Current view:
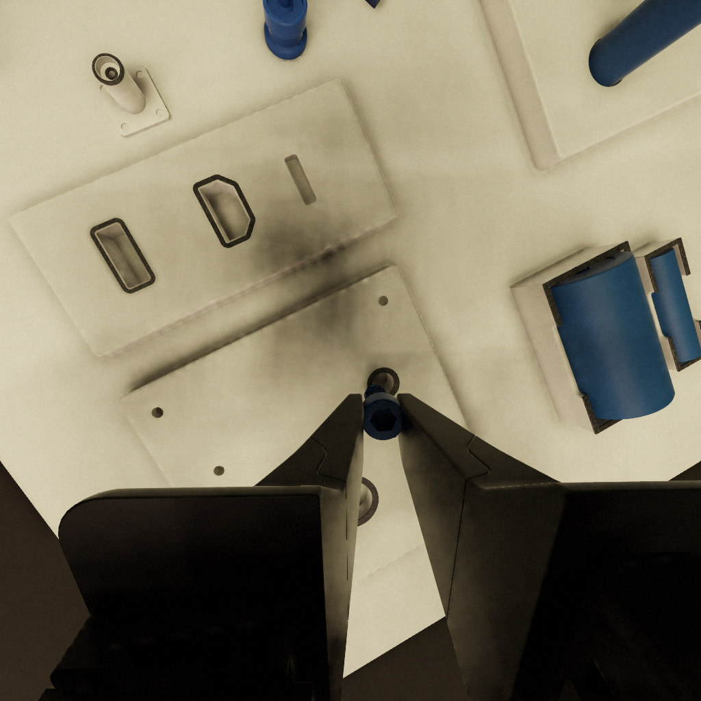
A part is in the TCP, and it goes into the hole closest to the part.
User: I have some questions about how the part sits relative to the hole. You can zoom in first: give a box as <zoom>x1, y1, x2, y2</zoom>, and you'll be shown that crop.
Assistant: <zoom>340, 350, 440, 450</zoom>
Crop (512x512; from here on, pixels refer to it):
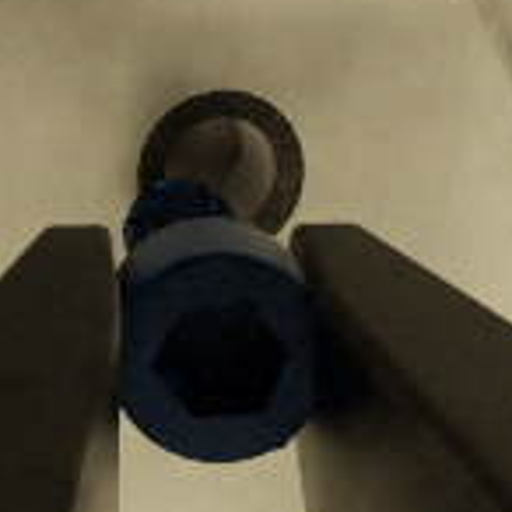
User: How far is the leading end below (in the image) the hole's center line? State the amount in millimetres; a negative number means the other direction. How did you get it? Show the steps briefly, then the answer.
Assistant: Leading end at (178, 231), hole at (221, 174)
Gap along the axis ≈ 3.7 mm
Pushed straight in, it lands at (167, 219)
Its miss has a component of 42.3 px toward the bottom of the picture
Scale that way ≈ 12.93 px/mm
Offset = 42.3 / 12.93 = 3.3 mm
Answer: 3.3
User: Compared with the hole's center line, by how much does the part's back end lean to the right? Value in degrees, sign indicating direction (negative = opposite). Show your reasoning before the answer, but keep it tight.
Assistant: Leading end at (178, 231)
20 mm back along its center line: (203, 311)
If it were straight, that would be at (254, 311)
The difference has a component of 50.4 px to the left
At about 15.6 px/mm, that's 50.4 / 15.6 = 3.2 mm
Its back end leans asin(3.2 / 20) = 9° that way, so its leading end points to the right
Answer: -9
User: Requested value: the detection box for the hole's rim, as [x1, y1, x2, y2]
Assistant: [164, 117, 276, 230]
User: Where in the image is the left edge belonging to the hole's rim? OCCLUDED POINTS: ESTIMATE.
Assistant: (164, 176)
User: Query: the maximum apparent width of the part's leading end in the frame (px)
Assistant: 113
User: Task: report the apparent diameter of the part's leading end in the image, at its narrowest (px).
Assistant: 108
